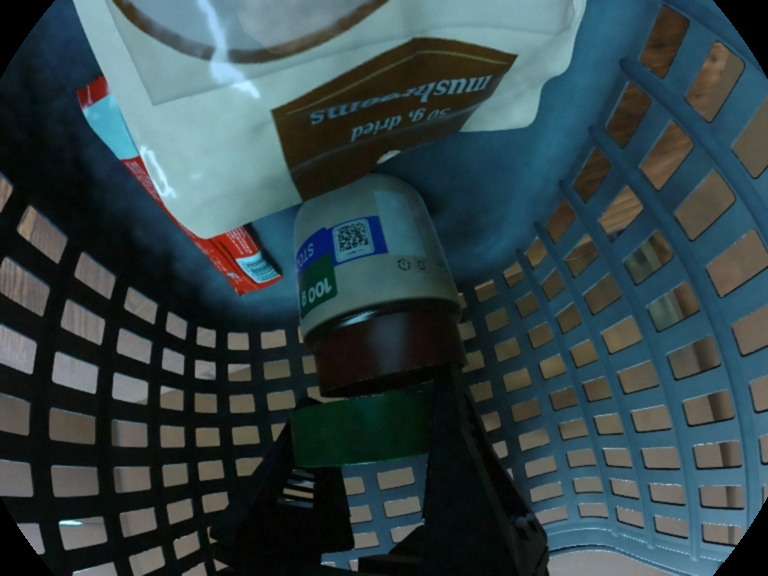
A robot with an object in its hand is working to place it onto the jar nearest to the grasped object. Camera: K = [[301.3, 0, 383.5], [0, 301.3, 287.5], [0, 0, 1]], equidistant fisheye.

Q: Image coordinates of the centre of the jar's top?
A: [395, 383]
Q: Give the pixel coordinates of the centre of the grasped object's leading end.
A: [373, 410]
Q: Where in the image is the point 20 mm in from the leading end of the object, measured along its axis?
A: [380, 457]
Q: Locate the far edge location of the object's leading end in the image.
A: [377, 418]
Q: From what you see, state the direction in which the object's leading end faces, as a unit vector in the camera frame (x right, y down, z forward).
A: [-0.14, -0.85, 0.51]
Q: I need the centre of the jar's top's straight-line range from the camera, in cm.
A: 12.0 cm
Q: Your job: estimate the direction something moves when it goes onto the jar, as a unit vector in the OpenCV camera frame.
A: [-0.20, -0.89, 0.42]
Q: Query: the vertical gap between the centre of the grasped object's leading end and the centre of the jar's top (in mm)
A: 9 mm
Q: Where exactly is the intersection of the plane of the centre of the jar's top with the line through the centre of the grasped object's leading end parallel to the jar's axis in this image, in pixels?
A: [369, 390]
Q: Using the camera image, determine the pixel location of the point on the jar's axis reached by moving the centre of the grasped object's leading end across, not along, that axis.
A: [399, 404]
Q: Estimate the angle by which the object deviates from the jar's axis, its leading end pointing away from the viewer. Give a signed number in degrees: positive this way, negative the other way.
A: +6
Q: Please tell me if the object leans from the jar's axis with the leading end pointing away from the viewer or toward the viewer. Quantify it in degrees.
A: Away, 6°
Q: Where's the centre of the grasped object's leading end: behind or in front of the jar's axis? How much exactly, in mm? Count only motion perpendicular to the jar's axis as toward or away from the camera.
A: Unclear from this view: somewhere between 0 mm and 14 mm behind. A closer look or another angle would help.
